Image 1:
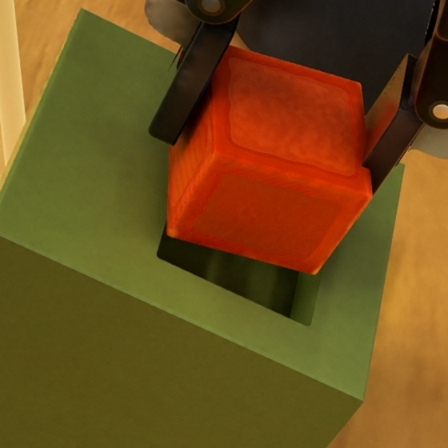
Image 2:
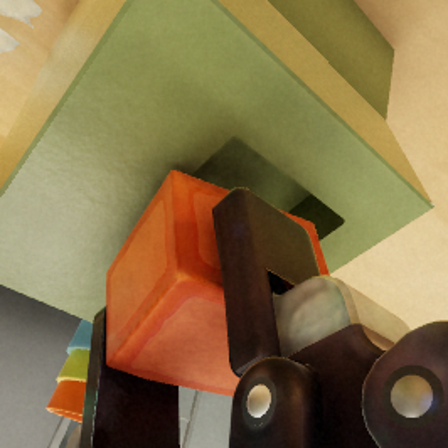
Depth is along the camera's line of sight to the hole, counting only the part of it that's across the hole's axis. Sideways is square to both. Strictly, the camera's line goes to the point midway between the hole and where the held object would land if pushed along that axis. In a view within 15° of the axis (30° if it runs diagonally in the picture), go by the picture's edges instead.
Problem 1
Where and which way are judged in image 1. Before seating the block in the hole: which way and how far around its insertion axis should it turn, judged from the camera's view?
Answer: clockwise 12.4°

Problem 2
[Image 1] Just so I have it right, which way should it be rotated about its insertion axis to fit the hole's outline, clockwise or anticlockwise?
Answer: Clockwise

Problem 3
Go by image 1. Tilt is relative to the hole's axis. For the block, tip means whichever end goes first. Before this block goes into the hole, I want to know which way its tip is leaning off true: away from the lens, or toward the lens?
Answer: Away from the lens

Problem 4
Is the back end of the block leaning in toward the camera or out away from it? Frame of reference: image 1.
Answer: toward

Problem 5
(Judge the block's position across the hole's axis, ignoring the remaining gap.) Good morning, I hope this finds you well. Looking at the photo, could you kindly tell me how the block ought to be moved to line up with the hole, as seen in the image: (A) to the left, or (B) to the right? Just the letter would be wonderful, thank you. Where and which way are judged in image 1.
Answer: B

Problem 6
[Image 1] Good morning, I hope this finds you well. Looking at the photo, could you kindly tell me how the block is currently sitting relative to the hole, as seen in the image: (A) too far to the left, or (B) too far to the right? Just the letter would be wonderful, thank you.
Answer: A

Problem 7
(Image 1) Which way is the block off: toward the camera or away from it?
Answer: Away from the camera, 4.2 mm.

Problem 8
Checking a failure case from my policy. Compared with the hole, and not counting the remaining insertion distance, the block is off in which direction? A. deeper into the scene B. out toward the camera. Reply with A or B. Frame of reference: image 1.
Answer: A

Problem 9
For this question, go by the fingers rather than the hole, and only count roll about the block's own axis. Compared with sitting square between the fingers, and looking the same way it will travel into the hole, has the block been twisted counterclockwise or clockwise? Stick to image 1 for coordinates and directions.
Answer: counterclockwise

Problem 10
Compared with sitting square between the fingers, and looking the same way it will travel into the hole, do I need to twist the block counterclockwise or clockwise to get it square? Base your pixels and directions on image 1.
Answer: clockwise
